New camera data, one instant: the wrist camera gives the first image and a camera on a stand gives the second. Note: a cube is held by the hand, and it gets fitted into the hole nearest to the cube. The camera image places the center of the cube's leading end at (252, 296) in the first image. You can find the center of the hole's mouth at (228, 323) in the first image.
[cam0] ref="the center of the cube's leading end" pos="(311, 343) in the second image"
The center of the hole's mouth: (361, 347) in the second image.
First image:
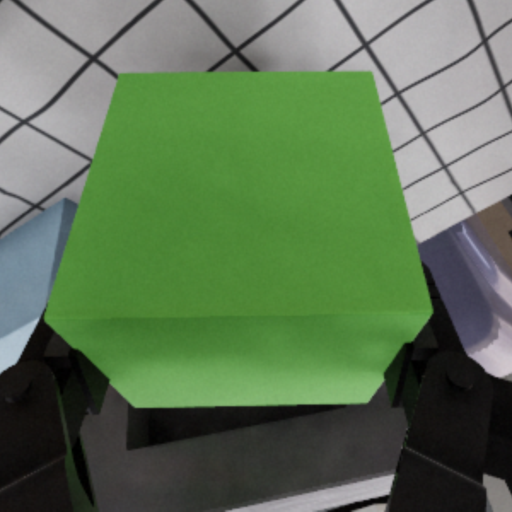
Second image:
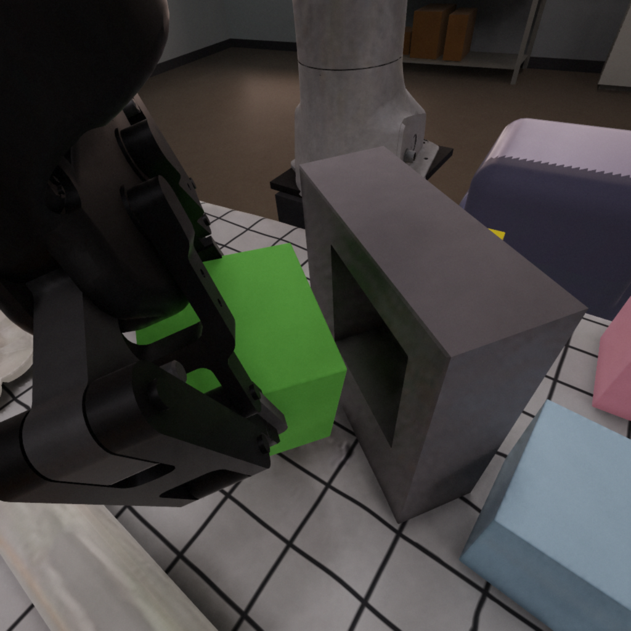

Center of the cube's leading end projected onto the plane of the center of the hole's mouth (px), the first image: (255, 323)
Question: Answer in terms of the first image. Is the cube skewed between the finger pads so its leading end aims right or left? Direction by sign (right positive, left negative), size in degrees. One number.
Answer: -0.2
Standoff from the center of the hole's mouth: 22 mm
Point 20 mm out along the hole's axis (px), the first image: (223, 299)
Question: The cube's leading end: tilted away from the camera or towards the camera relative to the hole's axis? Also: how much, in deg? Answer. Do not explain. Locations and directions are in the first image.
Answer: Away, 4.2 deg
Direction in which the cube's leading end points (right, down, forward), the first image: [-0.01, 0.63, 0.77]
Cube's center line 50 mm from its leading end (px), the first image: (247, 216)
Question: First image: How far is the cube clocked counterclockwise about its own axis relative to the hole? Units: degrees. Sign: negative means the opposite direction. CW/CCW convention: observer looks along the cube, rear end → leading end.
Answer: -8.8
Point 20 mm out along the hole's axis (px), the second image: (322, 360)
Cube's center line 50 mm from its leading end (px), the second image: (207, 370)
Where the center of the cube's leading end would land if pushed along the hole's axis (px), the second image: (352, 330)
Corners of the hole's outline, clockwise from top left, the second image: (330, 243), (408, 356), (391, 448), (334, 341)
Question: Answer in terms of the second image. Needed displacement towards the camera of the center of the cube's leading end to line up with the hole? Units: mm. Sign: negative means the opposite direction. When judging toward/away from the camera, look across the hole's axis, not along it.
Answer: 5
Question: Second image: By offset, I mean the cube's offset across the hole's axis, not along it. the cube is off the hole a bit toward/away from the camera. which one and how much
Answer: away, 5 mm
